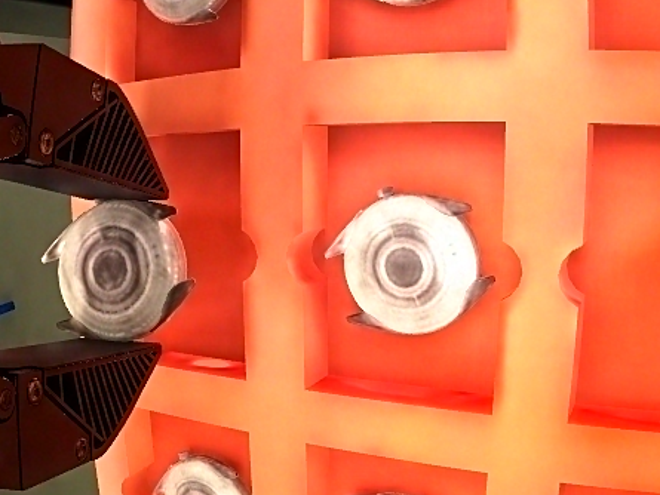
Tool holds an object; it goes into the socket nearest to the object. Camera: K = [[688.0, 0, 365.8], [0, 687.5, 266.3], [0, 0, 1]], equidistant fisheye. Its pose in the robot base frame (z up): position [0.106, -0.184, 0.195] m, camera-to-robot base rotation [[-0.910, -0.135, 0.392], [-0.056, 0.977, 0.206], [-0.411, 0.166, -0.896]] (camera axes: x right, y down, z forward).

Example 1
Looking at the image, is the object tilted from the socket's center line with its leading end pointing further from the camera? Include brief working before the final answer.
Leading end at (127,270)
10 mm back along its center line: (110,270)
If it were straight, that would be at (103,276)
The difference has a component of 6.6 px nearer to the camera
At about 2.31 px/mm, that's 6.6 / 2.31 = 2.9 mm
Its tail end leans asin(2.9 / 10) = 17° that way, so its leading end points further from the camera
Answer: Yes
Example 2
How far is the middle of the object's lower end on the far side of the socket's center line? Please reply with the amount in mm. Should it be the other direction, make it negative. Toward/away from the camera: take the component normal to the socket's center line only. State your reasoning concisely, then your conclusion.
Leading end at (127,270), socket at (170,254)
Gap along the axis ≈ 27.9 mm
Pushed straight in, it lands at (184,256)
Its miss has a component of 12.9 px nearer to the camera
Scale that way ≈ 2.23 px/mm
Offset = 12.9 / 2.23 = 5.8 mm
Answer: -5.8
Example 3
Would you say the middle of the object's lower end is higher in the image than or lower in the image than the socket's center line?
Lower
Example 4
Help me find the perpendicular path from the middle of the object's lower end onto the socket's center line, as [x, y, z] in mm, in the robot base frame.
[6.0, 0.1, 0.0]
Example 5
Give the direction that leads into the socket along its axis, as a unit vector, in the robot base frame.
[0.00, 0.00, -1.00]
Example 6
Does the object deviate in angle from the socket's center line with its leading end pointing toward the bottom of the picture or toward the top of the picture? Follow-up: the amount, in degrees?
8° down
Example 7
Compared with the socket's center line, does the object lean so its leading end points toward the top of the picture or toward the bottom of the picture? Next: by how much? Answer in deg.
8° down
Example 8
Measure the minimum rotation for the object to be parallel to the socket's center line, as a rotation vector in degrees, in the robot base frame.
[-13, 14, 0]
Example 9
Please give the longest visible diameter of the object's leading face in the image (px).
138
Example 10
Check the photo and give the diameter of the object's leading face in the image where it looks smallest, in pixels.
117
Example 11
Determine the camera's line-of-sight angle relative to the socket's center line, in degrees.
42
